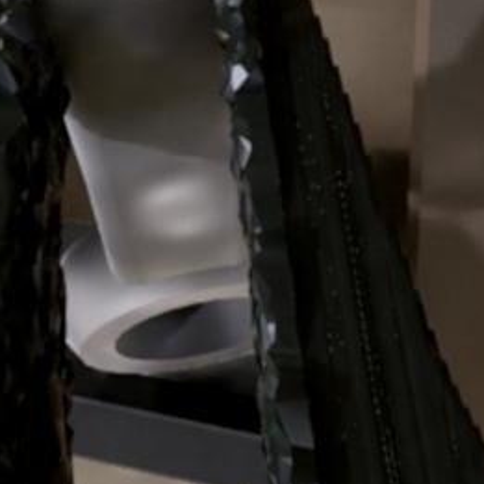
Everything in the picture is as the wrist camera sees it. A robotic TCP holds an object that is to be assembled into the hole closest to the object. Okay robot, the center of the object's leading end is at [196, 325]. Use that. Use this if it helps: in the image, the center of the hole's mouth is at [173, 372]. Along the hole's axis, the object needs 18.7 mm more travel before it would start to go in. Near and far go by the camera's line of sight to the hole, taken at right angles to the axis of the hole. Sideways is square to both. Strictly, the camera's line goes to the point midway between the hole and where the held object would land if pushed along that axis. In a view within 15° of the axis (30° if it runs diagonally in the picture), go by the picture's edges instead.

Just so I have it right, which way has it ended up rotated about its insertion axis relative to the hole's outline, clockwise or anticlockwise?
Anticlockwise

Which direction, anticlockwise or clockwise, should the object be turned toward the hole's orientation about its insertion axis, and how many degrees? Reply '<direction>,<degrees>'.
clockwise,24

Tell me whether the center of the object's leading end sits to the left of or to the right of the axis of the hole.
Right

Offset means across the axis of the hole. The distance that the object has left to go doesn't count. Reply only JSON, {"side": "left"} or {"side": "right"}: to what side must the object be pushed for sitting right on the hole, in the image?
{"side": "left"}

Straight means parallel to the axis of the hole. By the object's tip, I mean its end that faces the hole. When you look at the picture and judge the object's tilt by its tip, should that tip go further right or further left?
The tip should go further right.

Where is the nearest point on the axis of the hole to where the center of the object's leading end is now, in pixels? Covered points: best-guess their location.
[151, 328]

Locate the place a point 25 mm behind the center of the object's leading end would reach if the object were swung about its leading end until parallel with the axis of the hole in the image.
[166, 252]

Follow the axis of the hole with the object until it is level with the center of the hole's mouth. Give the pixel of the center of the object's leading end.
[214, 369]
